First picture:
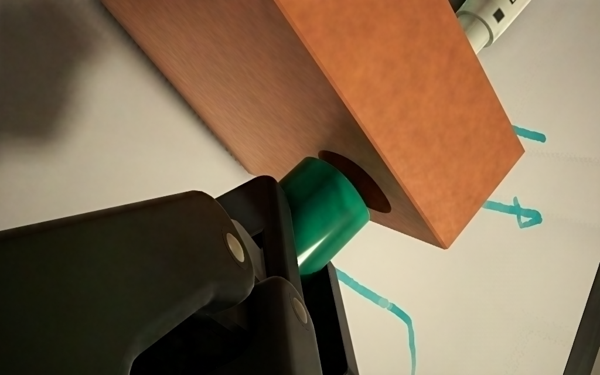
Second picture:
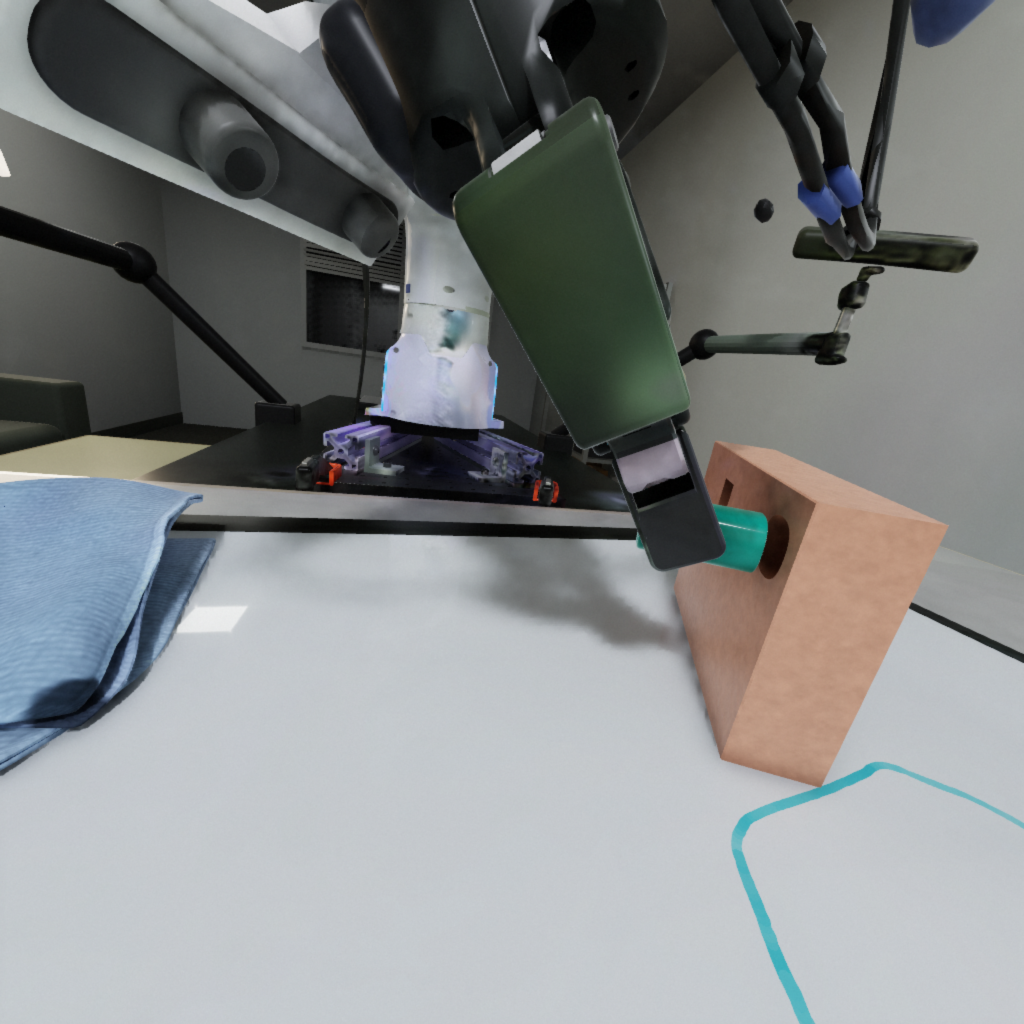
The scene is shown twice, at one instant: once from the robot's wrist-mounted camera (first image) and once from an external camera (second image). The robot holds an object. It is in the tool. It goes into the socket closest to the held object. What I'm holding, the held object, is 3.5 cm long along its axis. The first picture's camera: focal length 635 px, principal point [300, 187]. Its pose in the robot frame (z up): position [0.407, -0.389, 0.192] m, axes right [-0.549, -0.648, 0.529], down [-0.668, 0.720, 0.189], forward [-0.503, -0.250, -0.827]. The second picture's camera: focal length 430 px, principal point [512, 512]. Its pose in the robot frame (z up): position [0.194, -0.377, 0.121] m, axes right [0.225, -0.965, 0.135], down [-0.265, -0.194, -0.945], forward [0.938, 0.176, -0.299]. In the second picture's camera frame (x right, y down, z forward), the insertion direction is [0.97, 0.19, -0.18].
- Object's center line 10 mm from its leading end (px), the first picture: [304, 220]
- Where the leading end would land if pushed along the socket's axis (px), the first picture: [348, 175]
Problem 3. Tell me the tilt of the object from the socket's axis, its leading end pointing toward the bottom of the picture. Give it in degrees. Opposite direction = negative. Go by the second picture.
0
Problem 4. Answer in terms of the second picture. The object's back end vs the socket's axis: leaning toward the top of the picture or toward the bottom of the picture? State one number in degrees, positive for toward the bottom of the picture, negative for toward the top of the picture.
0
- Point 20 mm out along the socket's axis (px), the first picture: [294, 250]
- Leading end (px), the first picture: [337, 188]
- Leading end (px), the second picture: [756, 542]
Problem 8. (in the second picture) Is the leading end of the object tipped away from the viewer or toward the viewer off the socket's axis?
Toward
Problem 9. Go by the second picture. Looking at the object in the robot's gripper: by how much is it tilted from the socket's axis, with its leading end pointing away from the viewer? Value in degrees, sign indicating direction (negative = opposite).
-5
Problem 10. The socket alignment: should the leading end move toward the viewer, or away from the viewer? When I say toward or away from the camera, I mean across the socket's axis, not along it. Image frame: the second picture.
Toward
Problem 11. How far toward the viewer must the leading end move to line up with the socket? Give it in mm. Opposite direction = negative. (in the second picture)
1.9
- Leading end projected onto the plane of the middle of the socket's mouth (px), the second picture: [769, 545]
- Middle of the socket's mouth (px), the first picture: [353, 182]
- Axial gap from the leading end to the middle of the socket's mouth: 3.9 mm
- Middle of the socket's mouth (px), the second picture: [772, 546]
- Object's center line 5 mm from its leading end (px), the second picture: [738, 539]
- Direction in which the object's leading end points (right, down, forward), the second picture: [0.95, 0.20, -0.26]
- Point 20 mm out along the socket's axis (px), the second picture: [703, 533]
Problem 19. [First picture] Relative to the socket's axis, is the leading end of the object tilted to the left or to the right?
Right
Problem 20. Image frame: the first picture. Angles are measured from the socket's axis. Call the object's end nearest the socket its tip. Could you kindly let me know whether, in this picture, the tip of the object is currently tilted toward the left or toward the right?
The tip is tilted toward the right.
